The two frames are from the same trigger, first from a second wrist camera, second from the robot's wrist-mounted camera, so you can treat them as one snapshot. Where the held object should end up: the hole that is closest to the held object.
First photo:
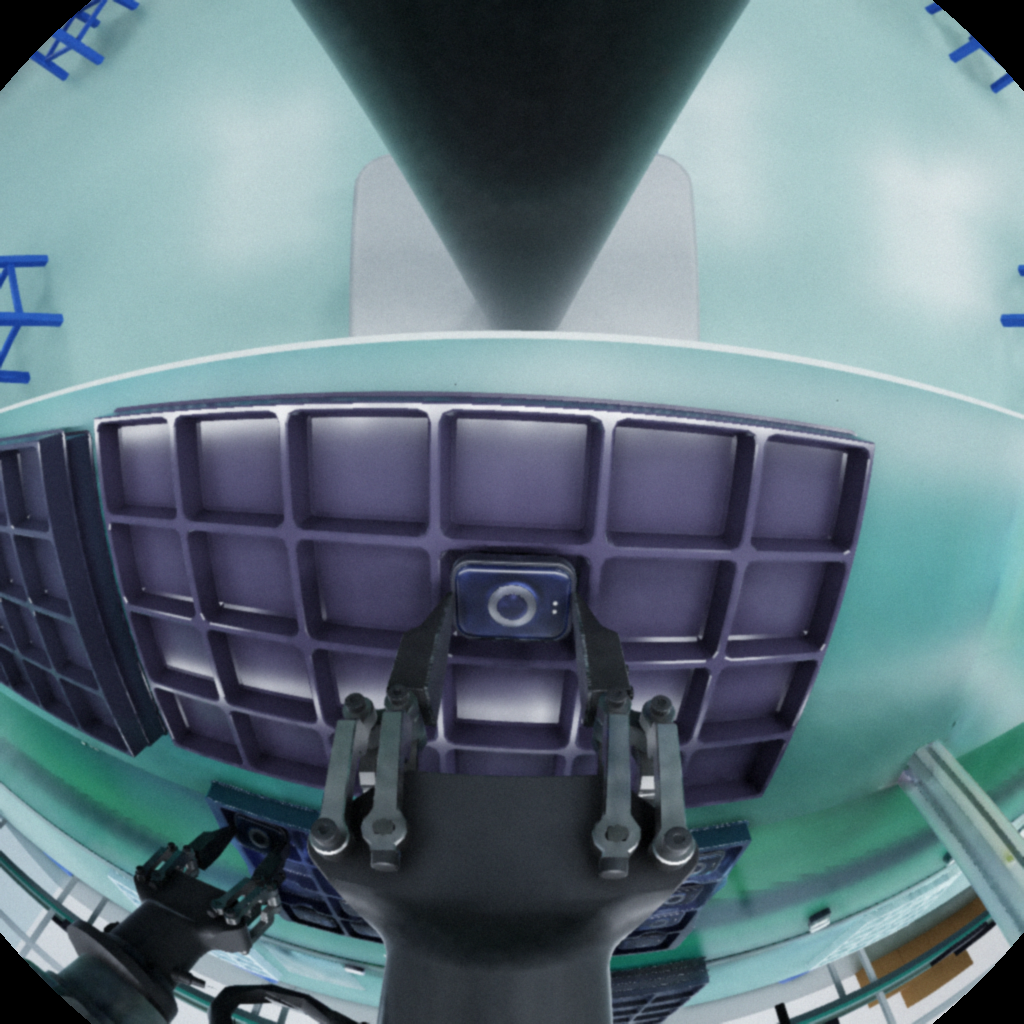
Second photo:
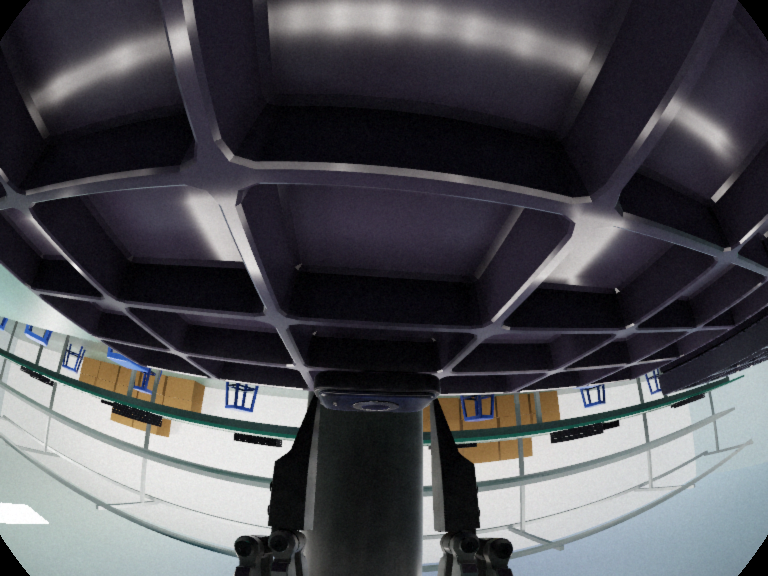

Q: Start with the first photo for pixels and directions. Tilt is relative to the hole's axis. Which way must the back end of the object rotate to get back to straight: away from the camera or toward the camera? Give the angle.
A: Toward the camera, 3.5°
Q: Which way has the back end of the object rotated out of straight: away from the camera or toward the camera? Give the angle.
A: Away from the camera, 3.5°
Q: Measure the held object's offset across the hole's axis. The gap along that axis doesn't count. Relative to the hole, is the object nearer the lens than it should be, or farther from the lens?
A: Nearer
